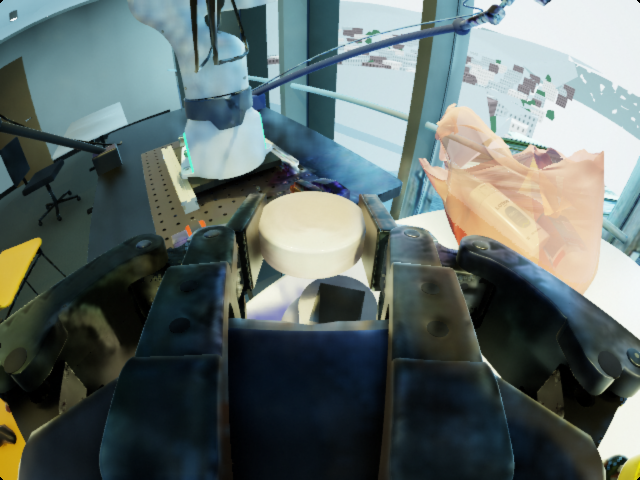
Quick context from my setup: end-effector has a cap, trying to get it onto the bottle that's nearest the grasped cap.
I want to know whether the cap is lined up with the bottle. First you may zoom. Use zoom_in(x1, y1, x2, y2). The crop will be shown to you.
zoom_in(220, 160, 410, 350)
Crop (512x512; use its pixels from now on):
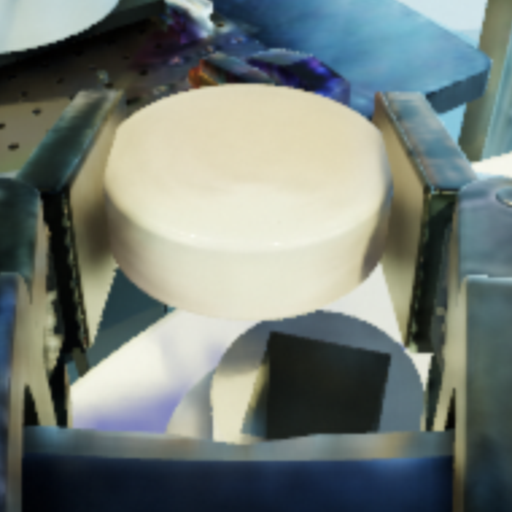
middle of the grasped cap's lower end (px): [247, 222]
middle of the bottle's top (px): [319, 392]
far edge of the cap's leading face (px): [258, 147]
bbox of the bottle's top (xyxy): [211, 309, 423, 488]
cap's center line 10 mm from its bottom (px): [248, 164]
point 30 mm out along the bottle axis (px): [337, 265]
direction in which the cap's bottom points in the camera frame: [-0.03, 0.79, 0.61]
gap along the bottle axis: 27.5 mm
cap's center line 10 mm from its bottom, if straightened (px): [248, 168]
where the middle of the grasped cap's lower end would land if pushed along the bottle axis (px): [246, 339]
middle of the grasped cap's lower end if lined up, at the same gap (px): [335, 278]
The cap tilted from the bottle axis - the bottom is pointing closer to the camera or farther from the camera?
closer
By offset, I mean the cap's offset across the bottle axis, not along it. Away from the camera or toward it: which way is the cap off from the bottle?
away
